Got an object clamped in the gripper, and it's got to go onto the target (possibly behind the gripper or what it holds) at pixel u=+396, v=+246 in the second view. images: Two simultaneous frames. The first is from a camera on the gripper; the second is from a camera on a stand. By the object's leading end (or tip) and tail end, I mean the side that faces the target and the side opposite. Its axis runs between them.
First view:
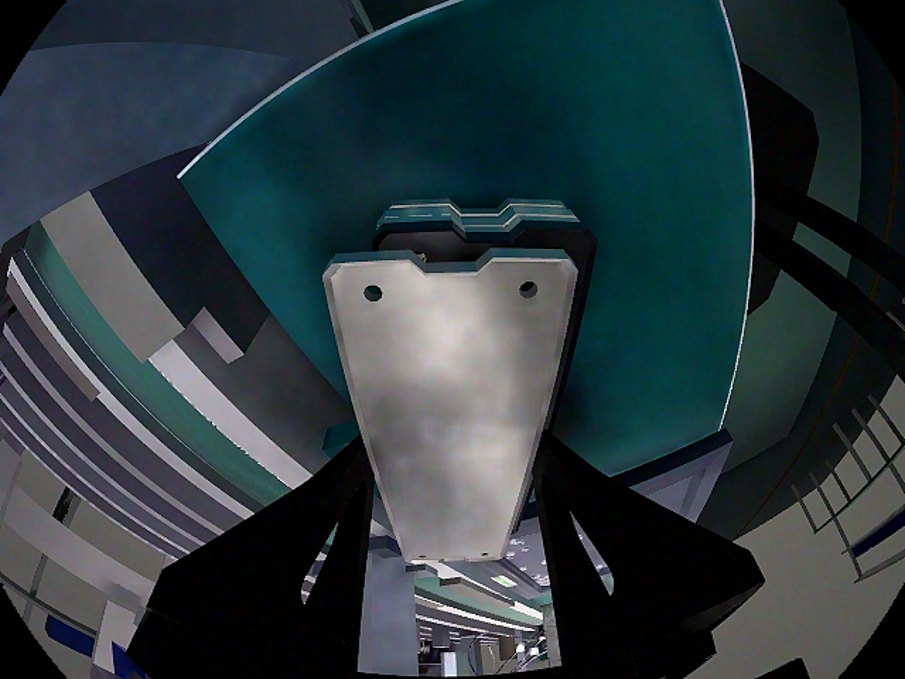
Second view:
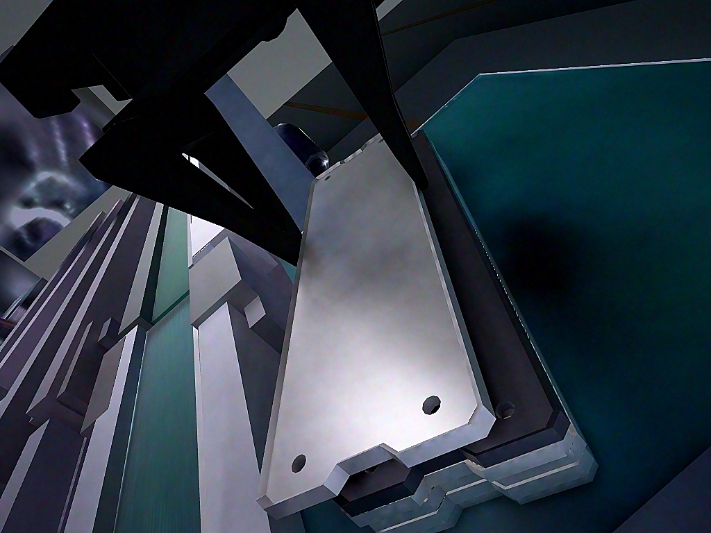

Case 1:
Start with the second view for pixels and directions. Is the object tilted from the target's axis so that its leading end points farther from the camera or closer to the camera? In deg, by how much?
Closer, 1°
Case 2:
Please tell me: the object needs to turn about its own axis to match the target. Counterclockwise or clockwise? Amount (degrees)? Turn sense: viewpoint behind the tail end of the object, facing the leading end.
0°
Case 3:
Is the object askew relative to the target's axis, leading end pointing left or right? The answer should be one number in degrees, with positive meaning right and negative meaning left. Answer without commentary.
0
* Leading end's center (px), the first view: (452, 479)
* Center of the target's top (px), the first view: (476, 454)
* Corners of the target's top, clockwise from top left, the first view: (368, 229), (600, 227), (517, 532), (422, 538)
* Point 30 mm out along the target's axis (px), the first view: (485, 530)
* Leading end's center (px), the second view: (361, 246)
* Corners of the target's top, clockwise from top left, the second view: (337, 186), (424, 128), (571, 426), (332, 515)
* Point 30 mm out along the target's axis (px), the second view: (346, 181)
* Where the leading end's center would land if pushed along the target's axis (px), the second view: (374, 262)
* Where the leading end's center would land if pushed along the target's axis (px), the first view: (451, 459)
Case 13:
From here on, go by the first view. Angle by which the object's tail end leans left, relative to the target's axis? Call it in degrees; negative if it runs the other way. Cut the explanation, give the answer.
1
